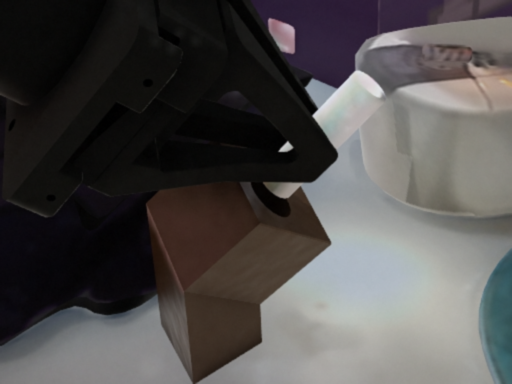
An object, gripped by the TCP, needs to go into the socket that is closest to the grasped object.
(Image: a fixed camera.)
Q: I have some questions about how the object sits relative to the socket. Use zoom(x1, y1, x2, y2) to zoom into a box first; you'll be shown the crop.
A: zoom(230, 60, 410, 240)
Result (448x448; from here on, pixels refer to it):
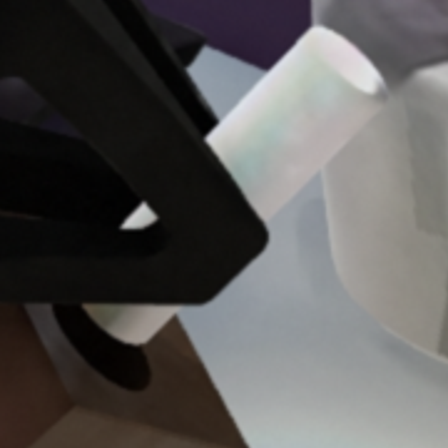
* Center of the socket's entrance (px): (101, 336)
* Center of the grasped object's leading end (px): (111, 307)
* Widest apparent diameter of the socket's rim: 137 px
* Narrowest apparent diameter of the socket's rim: 54 px
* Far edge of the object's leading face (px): (127, 292)
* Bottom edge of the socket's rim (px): (147, 388)
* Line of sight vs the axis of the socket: 67°
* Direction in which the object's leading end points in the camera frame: [-0.61, 0.63, 0.47]
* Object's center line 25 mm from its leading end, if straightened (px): (236, 194)
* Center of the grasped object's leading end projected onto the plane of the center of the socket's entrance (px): (97, 320)

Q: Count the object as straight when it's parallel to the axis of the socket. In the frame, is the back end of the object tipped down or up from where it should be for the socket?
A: up

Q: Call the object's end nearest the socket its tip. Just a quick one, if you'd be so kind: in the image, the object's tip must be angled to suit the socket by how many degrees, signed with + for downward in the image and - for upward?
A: -3°

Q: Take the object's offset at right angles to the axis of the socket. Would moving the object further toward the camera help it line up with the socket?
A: Yes

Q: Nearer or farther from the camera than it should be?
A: farther

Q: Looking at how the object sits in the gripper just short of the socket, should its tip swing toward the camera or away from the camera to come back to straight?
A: Its tip should swing 4° toward the camera.

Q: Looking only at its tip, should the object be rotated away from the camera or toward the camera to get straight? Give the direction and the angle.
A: Toward the camera, 4°

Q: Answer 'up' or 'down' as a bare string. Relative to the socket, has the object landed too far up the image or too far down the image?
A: up

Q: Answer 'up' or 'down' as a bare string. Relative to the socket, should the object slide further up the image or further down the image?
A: down
